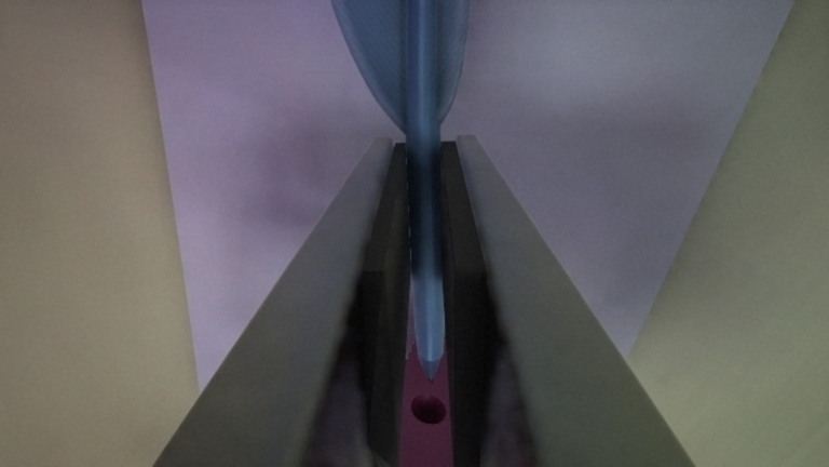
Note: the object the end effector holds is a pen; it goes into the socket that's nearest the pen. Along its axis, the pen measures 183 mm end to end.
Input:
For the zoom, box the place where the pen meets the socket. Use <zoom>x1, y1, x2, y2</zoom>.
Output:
<zoom>340, 247, 560, 467</zoom>
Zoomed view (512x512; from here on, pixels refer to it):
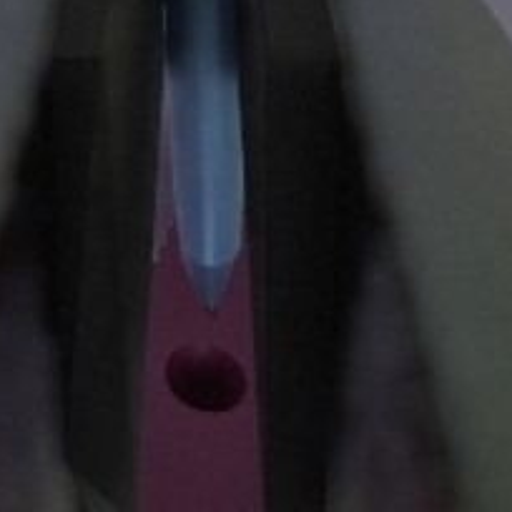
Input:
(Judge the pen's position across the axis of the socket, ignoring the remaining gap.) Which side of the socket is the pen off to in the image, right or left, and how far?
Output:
Left, 1.3 mm
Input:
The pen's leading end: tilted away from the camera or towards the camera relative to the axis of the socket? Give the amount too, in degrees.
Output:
1.2 deg towards
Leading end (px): [212, 317]
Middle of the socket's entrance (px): [206, 377]
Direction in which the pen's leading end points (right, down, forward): [0.06, 0.91, 0.41]
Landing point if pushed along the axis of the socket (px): [194, 372]
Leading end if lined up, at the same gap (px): [224, 322]
